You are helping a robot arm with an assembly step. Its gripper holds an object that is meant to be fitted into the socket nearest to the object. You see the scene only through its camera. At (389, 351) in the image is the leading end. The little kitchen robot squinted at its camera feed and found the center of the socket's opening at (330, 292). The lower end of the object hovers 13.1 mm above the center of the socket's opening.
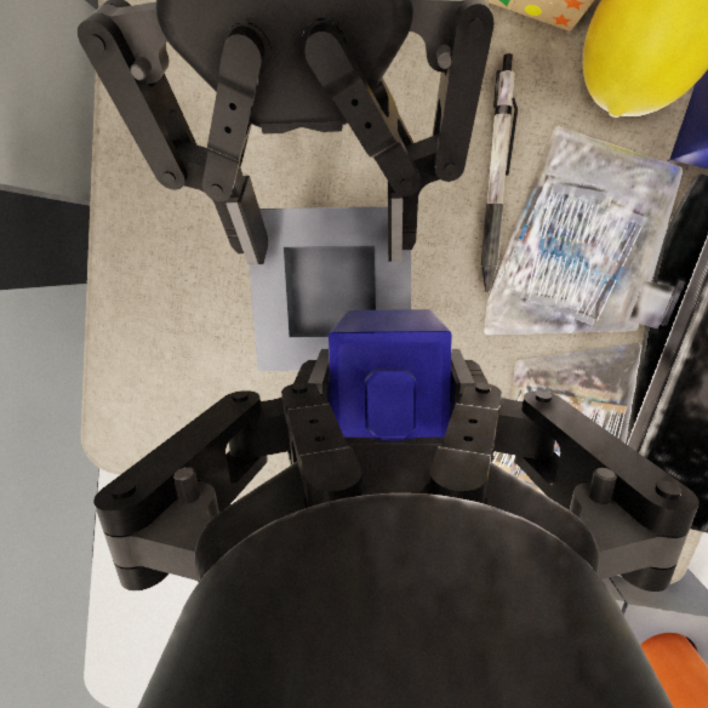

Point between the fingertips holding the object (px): (389, 374)
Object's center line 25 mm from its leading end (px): (389, 361)
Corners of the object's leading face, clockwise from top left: (347, 310), (431, 309), (430, 390), (349, 391)
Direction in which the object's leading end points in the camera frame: [0.01, -0.24, 0.97]
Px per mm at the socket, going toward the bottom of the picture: 1.8
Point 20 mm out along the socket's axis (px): (325, 295)
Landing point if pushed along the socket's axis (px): (390, 346)
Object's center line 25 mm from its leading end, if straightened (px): (389, 361)
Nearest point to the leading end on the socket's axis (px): (327, 294)

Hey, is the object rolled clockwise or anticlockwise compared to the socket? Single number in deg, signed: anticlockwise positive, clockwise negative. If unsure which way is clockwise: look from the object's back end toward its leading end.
0

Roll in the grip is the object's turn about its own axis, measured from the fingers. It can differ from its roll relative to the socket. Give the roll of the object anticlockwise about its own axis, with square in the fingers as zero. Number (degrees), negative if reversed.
1

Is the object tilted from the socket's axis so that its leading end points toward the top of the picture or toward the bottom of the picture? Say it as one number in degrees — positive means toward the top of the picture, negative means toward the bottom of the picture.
0

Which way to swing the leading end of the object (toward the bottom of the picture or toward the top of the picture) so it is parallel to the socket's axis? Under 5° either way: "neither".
neither

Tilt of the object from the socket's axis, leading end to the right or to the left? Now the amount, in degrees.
1° left

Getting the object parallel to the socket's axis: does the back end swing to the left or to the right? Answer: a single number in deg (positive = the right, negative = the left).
-1

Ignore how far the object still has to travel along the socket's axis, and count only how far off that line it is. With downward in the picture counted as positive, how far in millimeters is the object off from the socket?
+30.0 mm

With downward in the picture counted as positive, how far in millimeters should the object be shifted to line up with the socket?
-30.0 mm
